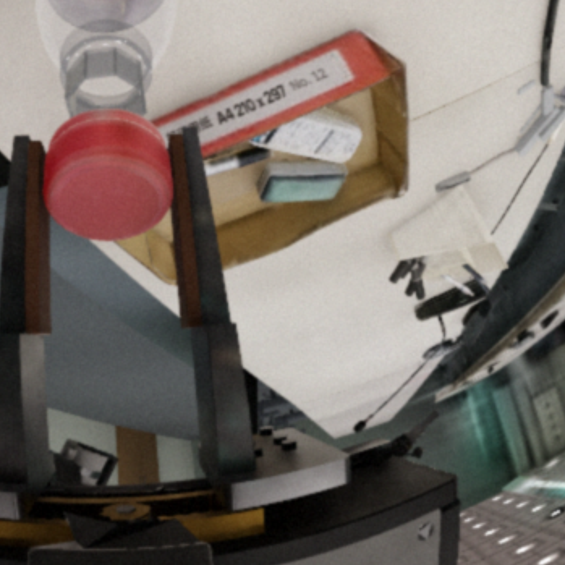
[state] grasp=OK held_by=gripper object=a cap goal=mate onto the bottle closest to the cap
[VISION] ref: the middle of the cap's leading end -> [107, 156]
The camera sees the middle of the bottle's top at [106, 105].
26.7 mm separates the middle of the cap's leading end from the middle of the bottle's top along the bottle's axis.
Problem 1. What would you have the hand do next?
Swing the cap's rear end 6° further from the camera, pivoting on its leading end. Move the cap 5 mm further from the camera. Then push it straight on.
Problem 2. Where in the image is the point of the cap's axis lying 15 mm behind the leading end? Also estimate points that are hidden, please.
[108, 196]
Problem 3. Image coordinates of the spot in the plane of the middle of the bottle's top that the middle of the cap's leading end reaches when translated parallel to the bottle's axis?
[106, 93]
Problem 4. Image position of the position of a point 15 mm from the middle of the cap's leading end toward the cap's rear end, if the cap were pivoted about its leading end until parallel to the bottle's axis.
[107, 200]
